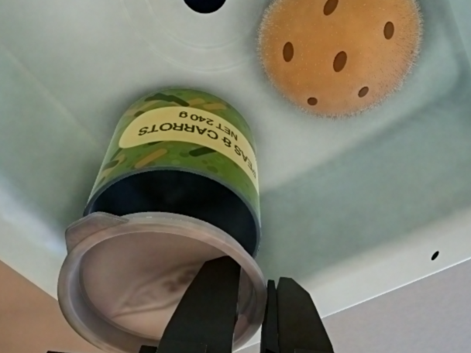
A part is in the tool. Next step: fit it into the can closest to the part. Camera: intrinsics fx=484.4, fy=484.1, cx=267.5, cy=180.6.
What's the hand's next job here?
It's lined up and straight, so push it straight in.
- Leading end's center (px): (167, 281)
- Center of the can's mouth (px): (173, 237)
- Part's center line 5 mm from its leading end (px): (165, 292)
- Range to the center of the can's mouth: 17.8 cm
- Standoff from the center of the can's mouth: 20.4 mm
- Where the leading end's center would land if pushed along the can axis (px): (174, 237)
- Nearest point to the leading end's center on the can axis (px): (166, 281)
